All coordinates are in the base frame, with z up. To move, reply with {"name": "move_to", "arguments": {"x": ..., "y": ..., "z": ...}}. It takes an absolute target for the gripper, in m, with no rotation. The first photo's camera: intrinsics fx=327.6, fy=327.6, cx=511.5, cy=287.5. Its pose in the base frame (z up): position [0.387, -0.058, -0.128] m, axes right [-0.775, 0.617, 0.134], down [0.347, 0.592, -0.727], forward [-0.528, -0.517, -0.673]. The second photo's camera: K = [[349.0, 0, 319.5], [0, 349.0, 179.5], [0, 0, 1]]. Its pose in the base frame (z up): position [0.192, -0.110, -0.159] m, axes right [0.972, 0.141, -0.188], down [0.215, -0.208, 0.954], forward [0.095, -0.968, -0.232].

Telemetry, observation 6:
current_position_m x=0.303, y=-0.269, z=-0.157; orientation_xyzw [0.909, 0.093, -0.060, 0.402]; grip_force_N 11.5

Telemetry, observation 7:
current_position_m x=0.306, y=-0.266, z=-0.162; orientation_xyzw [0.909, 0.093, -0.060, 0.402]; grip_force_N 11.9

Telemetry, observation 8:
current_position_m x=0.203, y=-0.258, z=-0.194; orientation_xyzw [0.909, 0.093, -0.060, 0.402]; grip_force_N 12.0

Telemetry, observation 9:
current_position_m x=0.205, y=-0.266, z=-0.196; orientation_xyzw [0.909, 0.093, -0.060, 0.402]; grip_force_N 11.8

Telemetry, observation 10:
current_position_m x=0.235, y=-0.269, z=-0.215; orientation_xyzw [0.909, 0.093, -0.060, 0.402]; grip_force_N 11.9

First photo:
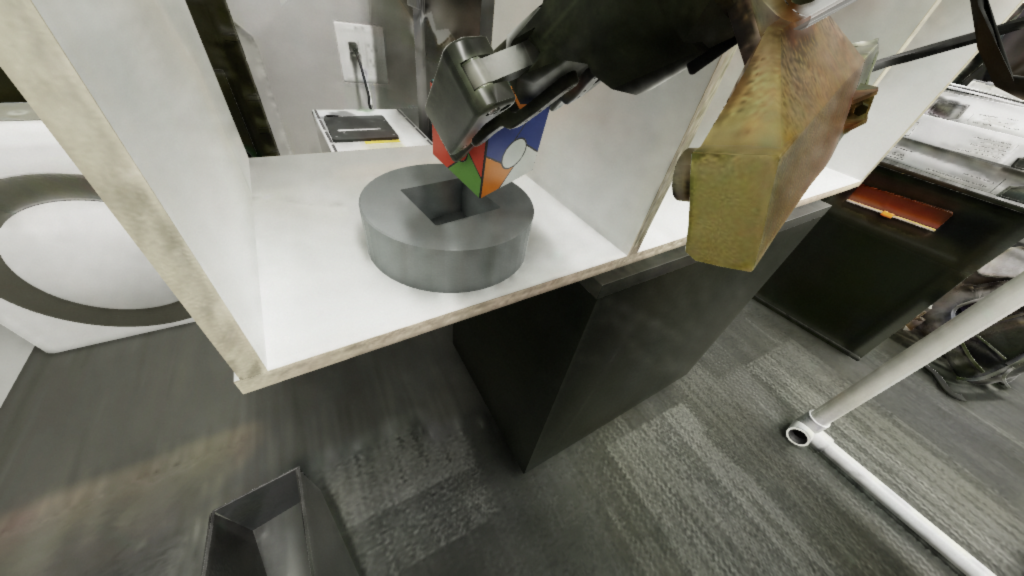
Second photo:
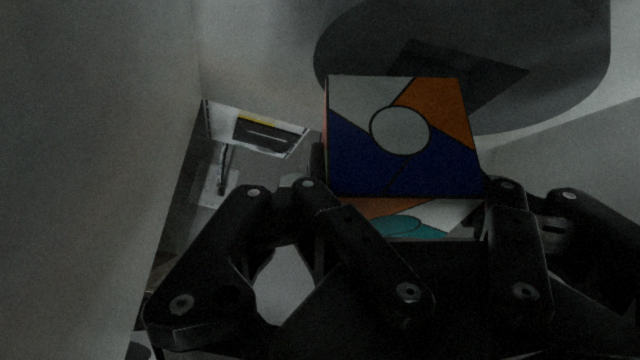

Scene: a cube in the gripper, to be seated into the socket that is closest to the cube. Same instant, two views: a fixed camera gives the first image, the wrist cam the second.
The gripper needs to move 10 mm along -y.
{"name": "move_to", "arguments": {"x": 0.235, "y": -0.279, "z": -0.215}}
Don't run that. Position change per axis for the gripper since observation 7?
x=-0.071, y=-0.003, z=-0.053
